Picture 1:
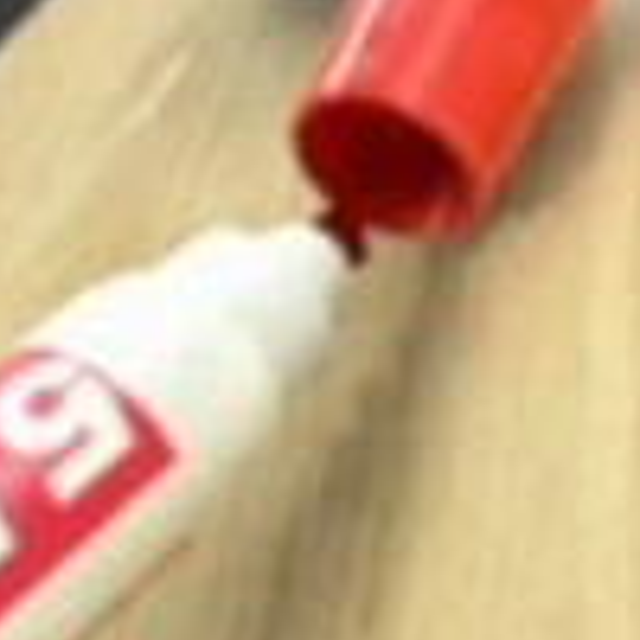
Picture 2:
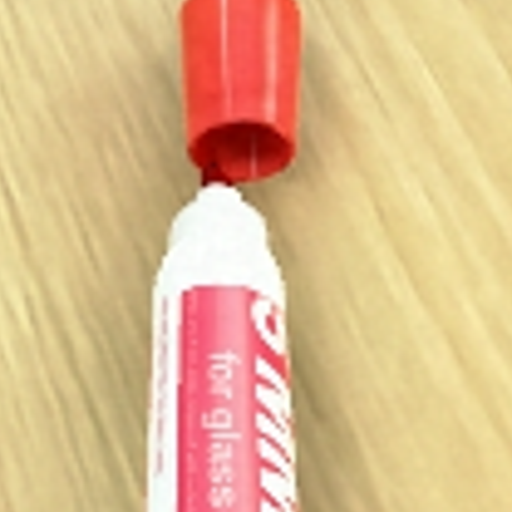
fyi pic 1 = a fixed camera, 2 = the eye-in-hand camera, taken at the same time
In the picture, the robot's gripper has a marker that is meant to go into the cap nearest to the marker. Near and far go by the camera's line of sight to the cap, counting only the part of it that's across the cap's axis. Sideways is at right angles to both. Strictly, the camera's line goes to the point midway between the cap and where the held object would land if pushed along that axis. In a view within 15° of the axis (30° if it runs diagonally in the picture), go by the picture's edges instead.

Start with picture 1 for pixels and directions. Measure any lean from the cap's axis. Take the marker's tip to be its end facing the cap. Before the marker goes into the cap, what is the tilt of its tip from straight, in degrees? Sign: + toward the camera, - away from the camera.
-6.2°
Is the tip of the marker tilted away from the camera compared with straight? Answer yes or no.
yes
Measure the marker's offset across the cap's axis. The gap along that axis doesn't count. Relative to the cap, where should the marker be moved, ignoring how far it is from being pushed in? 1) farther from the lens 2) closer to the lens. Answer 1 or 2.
2
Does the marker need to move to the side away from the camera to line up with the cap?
No
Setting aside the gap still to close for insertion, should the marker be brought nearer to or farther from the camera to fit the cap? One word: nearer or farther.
nearer
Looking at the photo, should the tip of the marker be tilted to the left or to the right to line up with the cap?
To the left.
